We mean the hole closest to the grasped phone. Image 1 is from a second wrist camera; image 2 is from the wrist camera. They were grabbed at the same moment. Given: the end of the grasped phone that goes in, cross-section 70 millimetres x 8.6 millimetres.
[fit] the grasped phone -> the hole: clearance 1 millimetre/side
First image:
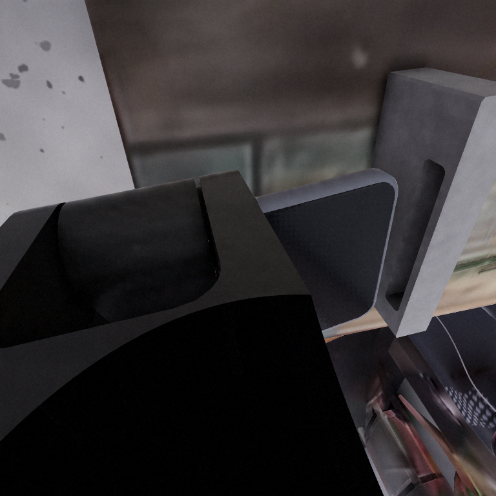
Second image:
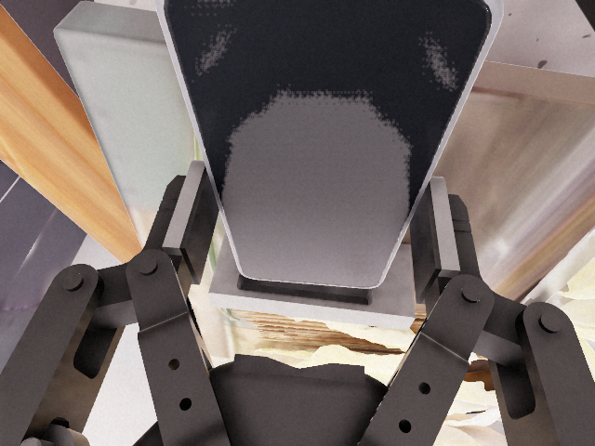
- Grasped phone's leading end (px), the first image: (380, 249)
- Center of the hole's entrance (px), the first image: (409, 246)
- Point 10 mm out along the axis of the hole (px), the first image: (387, 250)
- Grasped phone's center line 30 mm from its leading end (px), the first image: (313, 270)
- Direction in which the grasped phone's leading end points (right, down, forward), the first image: [0.94, -0.27, 0.19]
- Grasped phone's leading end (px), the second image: (309, 277)
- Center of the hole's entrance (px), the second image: (304, 288)
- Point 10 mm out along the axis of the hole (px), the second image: (305, 279)
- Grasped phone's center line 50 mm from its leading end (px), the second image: (312, 227)
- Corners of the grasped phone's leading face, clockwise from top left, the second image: (250, 264), (370, 274), (370, 290), (248, 279)
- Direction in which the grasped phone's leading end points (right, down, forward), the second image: [0.00, 0.51, 0.86]
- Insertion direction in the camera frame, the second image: [-0.03, 0.60, 0.80]
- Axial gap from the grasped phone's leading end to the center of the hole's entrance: 13 mm
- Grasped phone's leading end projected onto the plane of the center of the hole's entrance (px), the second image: (308, 289)
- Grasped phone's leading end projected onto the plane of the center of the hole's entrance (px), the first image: (411, 243)
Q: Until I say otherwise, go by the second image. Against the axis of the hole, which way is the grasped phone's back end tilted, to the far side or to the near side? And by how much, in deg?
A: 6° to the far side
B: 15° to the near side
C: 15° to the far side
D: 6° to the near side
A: D
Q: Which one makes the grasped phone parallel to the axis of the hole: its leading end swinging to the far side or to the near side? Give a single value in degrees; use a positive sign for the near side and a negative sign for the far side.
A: 6
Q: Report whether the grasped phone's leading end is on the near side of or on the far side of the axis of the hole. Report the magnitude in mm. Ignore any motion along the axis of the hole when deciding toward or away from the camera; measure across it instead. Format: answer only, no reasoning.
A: 0 mm
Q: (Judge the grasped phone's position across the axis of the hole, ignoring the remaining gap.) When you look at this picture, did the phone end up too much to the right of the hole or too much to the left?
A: right
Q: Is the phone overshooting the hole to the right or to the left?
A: right
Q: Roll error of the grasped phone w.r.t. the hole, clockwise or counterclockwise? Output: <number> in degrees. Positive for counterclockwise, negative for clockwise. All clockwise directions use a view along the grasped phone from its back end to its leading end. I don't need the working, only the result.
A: 1
